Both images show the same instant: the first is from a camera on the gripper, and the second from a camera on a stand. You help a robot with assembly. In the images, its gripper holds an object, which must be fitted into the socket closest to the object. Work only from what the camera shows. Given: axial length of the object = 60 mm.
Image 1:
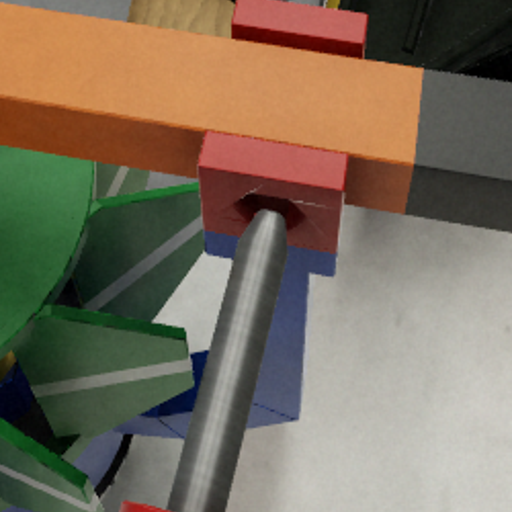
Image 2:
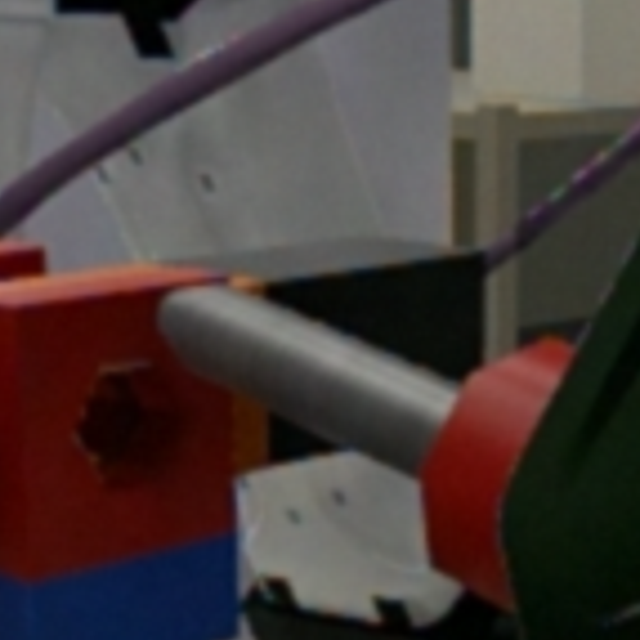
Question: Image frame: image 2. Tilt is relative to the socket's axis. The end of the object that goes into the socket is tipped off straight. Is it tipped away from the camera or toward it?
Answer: away

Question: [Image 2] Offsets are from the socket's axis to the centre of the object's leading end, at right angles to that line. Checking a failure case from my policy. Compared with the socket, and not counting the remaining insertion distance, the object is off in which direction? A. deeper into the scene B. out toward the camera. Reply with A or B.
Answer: B

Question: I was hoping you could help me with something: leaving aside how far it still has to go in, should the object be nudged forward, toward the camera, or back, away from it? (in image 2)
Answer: back

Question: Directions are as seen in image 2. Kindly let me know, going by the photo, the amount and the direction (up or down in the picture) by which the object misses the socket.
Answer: Up, 7.7 mm

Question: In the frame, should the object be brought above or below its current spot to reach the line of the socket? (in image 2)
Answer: Below

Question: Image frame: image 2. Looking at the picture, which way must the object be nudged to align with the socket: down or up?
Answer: Down

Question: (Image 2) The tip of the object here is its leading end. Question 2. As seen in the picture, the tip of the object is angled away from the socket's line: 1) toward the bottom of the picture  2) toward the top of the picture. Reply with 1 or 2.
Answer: 2

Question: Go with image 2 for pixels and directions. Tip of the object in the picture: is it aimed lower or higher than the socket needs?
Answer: higher

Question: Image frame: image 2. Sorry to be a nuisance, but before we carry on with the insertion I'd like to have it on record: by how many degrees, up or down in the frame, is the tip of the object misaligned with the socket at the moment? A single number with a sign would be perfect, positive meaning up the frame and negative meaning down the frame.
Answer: +9.3°
